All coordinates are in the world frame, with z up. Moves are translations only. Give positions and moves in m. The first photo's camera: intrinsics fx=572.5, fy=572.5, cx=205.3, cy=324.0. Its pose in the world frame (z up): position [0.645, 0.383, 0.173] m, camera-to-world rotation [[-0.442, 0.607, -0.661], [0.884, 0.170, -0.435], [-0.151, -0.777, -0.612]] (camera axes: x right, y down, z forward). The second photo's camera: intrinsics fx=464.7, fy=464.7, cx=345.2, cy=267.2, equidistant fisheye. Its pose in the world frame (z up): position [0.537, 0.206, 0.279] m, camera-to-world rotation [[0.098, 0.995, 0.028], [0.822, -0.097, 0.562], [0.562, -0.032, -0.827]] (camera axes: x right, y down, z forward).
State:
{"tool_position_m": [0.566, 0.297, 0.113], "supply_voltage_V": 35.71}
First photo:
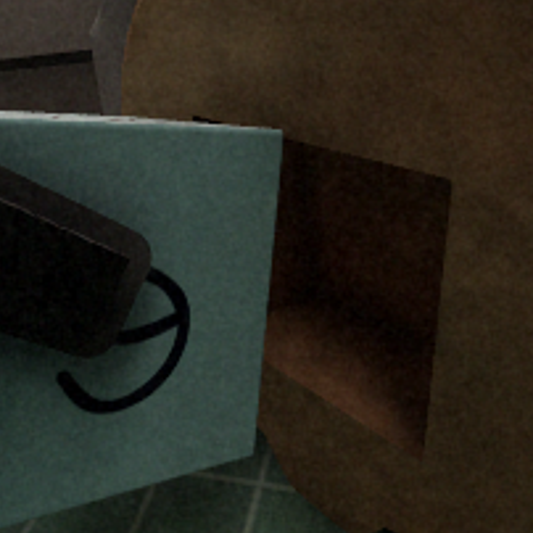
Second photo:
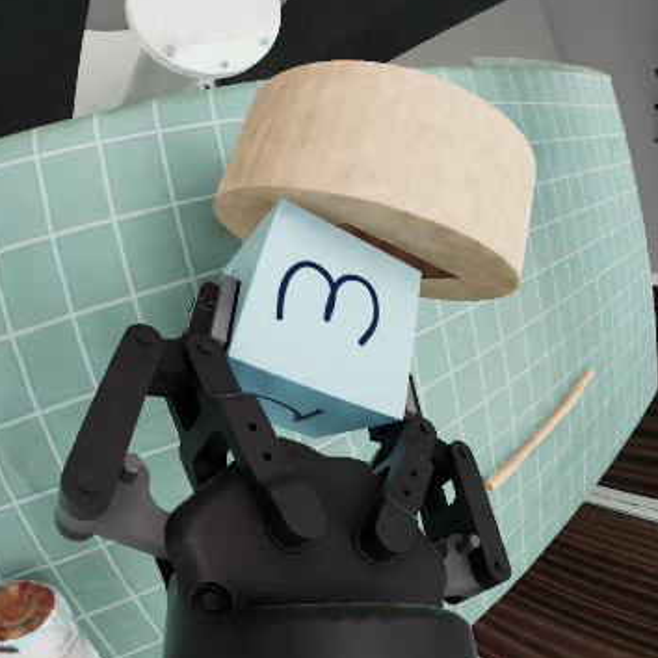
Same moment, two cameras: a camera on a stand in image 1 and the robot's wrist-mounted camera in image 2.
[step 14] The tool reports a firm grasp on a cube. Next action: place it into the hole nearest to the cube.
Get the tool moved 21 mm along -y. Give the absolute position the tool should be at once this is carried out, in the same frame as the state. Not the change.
[0.566, 0.276, 0.113]

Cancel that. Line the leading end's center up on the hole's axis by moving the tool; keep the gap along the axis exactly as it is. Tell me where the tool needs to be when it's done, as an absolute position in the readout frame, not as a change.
[0.577, 0.320, 0.110]
